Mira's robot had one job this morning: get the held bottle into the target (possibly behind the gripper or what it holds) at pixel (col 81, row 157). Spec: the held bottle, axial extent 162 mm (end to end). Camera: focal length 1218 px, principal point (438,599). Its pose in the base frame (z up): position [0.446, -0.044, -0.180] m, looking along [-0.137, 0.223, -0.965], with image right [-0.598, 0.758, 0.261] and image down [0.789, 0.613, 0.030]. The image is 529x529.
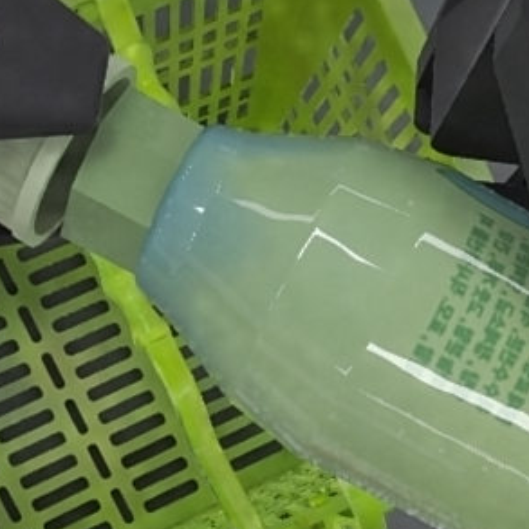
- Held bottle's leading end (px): (99,165)
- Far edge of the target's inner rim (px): (95,166)
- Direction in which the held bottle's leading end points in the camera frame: [-0.87, -0.44, -0.21]
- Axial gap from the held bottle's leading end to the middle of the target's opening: 3 mm
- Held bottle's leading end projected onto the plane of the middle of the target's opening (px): (83,154)

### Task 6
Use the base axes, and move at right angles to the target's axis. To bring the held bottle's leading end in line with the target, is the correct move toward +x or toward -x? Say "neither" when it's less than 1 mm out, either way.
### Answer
neither

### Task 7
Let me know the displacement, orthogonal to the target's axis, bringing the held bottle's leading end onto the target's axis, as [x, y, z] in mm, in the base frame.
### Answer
[0.5, 0.1, 0.0]

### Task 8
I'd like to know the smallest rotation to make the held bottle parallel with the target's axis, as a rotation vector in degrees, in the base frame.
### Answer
[-2, 0, -5]

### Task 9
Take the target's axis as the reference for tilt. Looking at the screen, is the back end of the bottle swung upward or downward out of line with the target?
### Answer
upward

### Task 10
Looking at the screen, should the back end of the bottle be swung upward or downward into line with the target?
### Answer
downward
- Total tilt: 5°
